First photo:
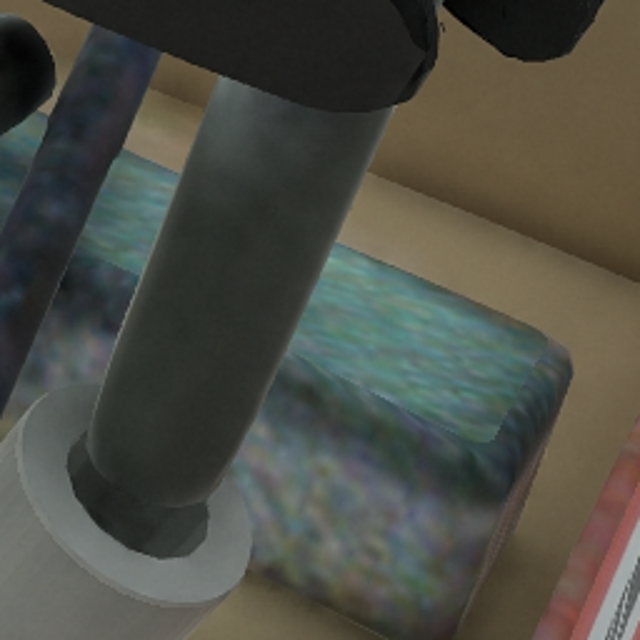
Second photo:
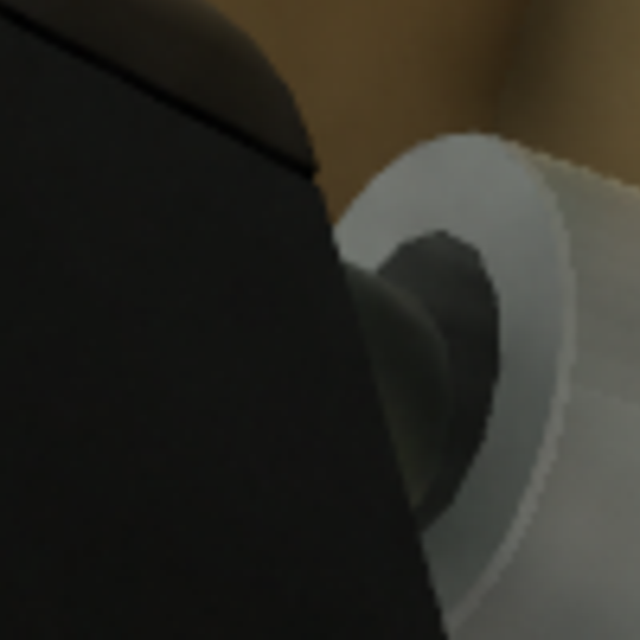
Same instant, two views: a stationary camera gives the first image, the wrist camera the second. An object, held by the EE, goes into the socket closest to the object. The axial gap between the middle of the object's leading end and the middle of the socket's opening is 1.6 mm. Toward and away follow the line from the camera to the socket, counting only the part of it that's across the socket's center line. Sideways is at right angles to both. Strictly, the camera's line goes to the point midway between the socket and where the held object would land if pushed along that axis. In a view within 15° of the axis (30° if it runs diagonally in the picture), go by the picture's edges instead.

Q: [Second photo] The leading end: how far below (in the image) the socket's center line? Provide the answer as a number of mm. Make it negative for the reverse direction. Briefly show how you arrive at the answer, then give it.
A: Leading end at (368, 421), socket at (405, 390)
Gap along the axis ≈ 1.6 mm
Pushed straight in, it lands at (396, 431)
Its miss has a component of 41.4 px down in the image
Scale that way ≈ 21.06 px/mm
Offset = 41.4 / 21.06 = 2.0 mm
Answer: 2.0
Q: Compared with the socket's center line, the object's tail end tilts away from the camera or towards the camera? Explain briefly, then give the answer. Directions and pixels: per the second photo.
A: If it were straight, the object would be seen about 60° from end-on
It's seen about 45° from end-on
Its tail end leans 60 - 45 = 15° towards the camera, so its leading end points away from the camera
Answer: Towards
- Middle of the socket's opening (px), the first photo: (138, 490)
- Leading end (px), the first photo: (149, 466)
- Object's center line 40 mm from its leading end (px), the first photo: (285, 139)
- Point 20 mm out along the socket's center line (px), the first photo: (253, 361)
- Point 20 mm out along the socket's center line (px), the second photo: (51, 269)
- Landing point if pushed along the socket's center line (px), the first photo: (141, 476)
